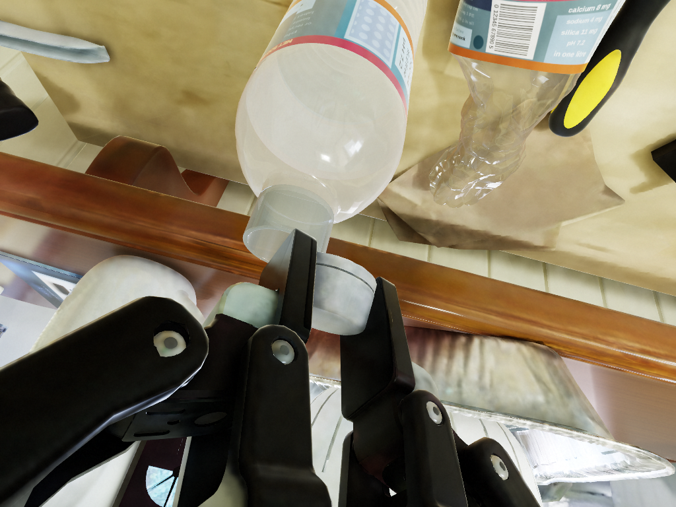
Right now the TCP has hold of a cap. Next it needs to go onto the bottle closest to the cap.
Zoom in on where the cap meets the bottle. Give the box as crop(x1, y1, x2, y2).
crop(170, 140, 460, 430)
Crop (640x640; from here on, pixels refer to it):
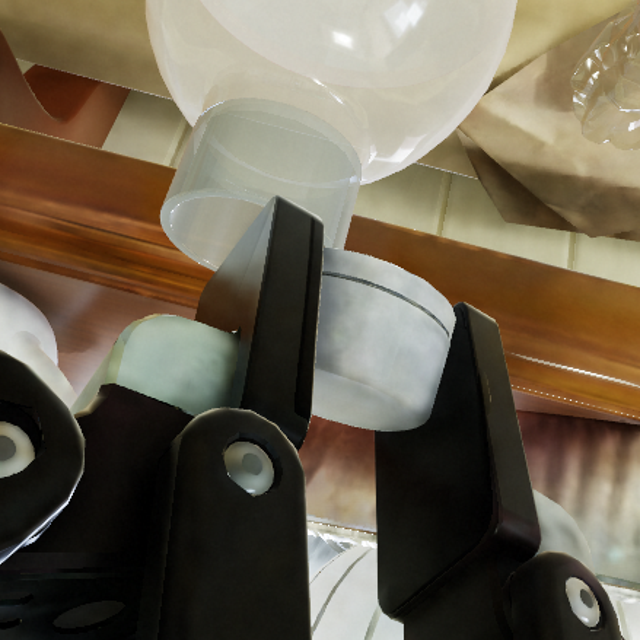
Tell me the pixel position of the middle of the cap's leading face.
(362,294)
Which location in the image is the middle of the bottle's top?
(249,245)
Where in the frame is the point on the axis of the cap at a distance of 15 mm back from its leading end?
(330,396)
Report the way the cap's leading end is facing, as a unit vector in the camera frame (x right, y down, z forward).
[0.27, -0.86, 0.44]
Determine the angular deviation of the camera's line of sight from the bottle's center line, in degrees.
62°
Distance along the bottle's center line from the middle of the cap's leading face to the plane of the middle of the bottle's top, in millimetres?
3.5 mm
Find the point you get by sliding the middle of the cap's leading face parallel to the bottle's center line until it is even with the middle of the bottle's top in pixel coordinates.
(367,273)
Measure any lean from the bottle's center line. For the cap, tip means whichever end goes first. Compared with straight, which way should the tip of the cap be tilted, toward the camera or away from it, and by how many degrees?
Away from the camera, 4°
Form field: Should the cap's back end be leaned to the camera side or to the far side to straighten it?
The back end should be leaned 4° to the camera side.
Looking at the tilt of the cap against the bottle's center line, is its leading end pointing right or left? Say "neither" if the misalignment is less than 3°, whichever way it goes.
right
